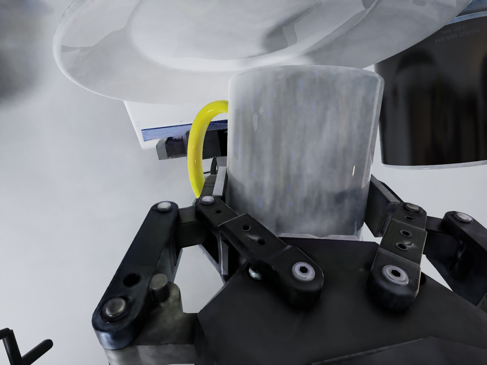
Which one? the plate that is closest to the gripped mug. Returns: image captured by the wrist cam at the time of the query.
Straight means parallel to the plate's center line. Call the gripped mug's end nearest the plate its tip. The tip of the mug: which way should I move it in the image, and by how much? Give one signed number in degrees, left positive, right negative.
11°

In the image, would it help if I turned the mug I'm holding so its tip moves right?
No

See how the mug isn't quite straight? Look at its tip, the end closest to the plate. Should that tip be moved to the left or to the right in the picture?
Left

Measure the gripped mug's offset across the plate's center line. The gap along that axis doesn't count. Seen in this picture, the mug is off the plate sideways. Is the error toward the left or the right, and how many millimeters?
Toward the right, 23 mm

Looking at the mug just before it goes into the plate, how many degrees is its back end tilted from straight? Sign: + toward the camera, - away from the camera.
-2°

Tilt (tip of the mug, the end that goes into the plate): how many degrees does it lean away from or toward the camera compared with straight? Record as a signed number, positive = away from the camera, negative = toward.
-2°
